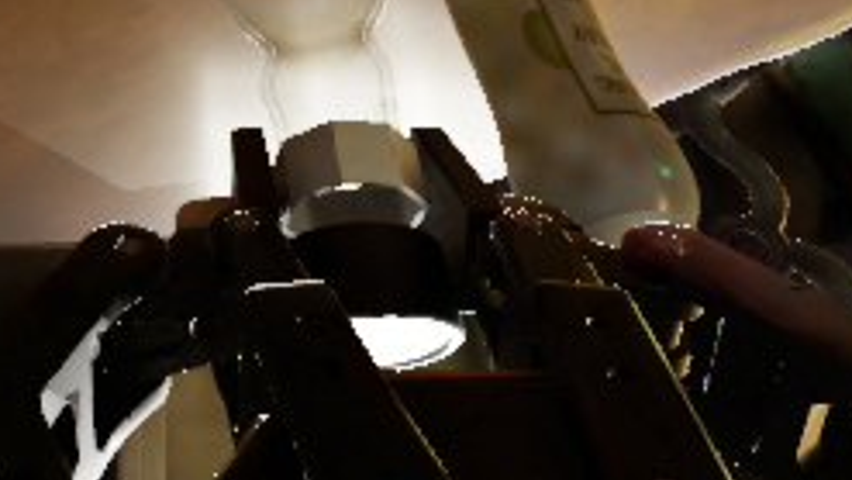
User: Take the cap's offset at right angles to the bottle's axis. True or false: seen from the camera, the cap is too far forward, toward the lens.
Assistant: False
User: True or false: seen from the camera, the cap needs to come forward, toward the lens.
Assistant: True
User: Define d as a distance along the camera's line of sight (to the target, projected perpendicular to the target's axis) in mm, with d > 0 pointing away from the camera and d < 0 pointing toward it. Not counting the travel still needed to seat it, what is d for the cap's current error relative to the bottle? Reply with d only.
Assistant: 3.7
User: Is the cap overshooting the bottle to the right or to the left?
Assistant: left
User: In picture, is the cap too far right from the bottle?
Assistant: No
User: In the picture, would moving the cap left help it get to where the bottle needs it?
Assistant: No
